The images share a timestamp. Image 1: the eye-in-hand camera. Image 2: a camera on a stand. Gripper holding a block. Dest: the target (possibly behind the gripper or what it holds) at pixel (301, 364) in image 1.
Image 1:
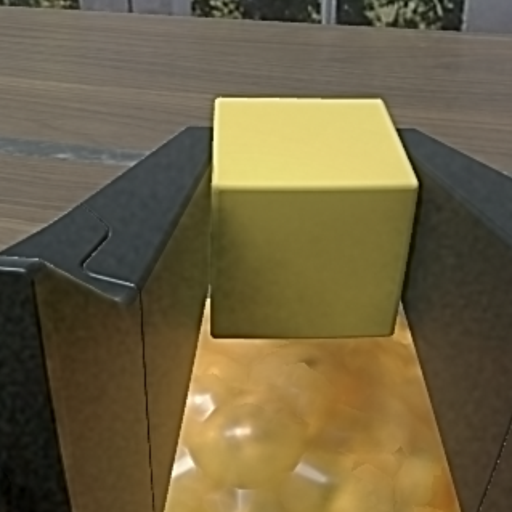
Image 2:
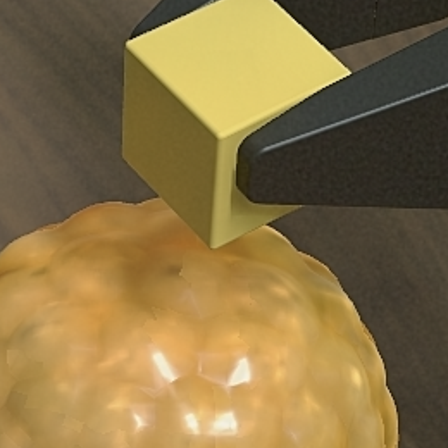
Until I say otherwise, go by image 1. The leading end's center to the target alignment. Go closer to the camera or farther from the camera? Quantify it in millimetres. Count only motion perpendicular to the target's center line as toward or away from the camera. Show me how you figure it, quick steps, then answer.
Image 1: leading end at (296,284), target at (301,364)
Image 2: leading end at (229,173), target at (183,274)
Let g be the gap along the axis, d the offset away from image 1's camera, and s the offset to the right in image 1
s ≈ -1.6 mm
In image 1 it looks 11.7 mm out along the axis: 0.73 g + 0.68 d + 0.01 s = 11.7
In image 2 it looks 16.1 mm out along the axis: 0.66 g - 0.37 d + 0.65 s = 16.1
Solving: g = 22.2 mm, d = -6.6 mm
So: 6.6 mm farther
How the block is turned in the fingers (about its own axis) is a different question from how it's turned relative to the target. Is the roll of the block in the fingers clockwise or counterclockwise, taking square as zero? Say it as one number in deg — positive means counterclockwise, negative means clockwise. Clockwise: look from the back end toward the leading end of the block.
1
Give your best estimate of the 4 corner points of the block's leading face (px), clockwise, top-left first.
(213,236), (367,236), (394,338), (209,341)
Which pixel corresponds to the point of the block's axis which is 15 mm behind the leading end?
(303,198)
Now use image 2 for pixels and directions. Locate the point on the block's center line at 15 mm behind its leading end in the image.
(234,103)
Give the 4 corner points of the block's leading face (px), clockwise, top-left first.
(119,157), (246,97), (340,189), (211,253)
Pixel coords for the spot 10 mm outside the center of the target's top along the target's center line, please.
(184,233)
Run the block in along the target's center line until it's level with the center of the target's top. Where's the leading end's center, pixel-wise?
(224,267)
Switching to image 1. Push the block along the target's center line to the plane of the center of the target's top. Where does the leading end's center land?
(289,391)
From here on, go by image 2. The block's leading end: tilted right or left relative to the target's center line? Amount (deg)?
1° left
